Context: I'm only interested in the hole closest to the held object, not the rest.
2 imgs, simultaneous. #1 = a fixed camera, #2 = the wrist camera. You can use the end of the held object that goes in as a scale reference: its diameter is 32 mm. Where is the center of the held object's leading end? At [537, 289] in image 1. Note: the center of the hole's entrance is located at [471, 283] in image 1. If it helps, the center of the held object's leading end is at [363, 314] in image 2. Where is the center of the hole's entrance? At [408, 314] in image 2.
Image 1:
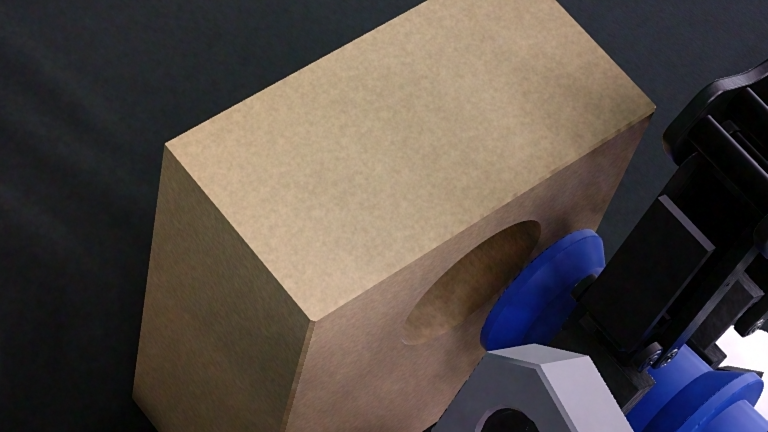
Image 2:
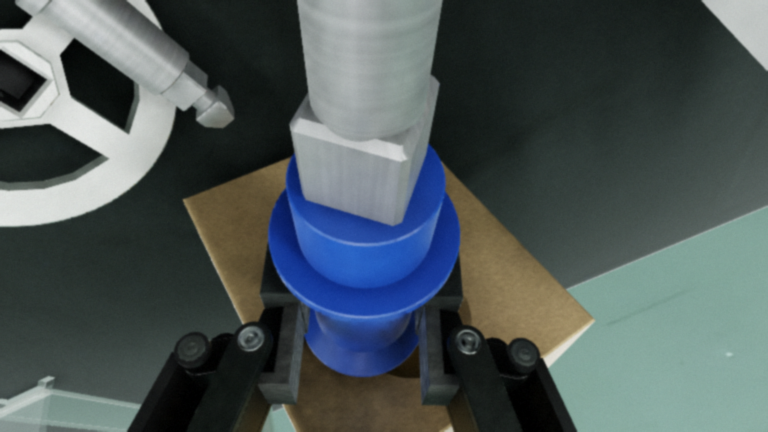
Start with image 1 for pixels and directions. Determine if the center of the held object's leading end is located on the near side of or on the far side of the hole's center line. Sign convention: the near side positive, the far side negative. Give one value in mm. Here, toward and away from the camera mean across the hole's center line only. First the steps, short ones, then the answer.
Image 1: leading end at [537, 289], hole at [471, 283]
Image 2: leading end at [363, 314], hole at [408, 314]
Let g be the gap along the axis, d the offset away from image 1's camera, and s the offset to the right in image 1
s ≈ 9.0 mm
In image 1 it looks 9.4 mm out along the axis: 0.96 g + 0.28 d = 9.4
In image 2 it looks -11.5 mm across the axis (right is positive): -0.97 d - 0.26 s = -11.5
Solving: g = 7.0 mm, d = 9.4 mm
Final answer: -9.4
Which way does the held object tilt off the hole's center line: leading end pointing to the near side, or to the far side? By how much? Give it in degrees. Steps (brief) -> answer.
If it were straight, the held object would be seen about 75° from end-on
It's seen about 73° from end-on
Its tail end leans 75 - 73 = 2° to the near side, so its leading end points to the far side
Final answer: 2° to the far side
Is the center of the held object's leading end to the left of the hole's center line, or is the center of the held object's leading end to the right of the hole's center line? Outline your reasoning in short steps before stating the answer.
Leading end at [537, 289], hole at [471, 283]
Gap along the axis ≈ 7.1 mm
Pushed straight in, it lands at [514, 263]
Its miss has a component of 45.4 px right
Scale that way ≈ 5.05 px/mm
Offset = 45.4 / 5.05 = 9.0 mm
Final answer: right
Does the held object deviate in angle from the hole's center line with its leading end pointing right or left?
left
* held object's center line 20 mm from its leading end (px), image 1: [608, 356]
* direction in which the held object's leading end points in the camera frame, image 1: [-0.67, -0.65, 0.37]
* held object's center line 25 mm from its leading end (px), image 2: [364, 273]
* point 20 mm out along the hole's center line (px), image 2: [416, 279]
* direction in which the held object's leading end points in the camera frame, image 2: [-0.05, 0.53, 0.85]
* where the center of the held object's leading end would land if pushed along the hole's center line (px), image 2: [363, 325]
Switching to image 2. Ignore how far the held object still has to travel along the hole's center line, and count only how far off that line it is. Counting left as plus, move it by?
-12.1 mm
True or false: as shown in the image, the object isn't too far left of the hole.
False
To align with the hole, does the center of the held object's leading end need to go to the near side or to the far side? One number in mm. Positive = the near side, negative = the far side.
-4.9
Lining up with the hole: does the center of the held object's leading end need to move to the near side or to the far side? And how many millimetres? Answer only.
4.9 mm to the far side
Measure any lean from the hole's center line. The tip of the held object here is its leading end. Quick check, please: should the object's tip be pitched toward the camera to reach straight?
Yes
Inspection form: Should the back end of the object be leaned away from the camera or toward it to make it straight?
The back end should be leaned 5° away from the camera.
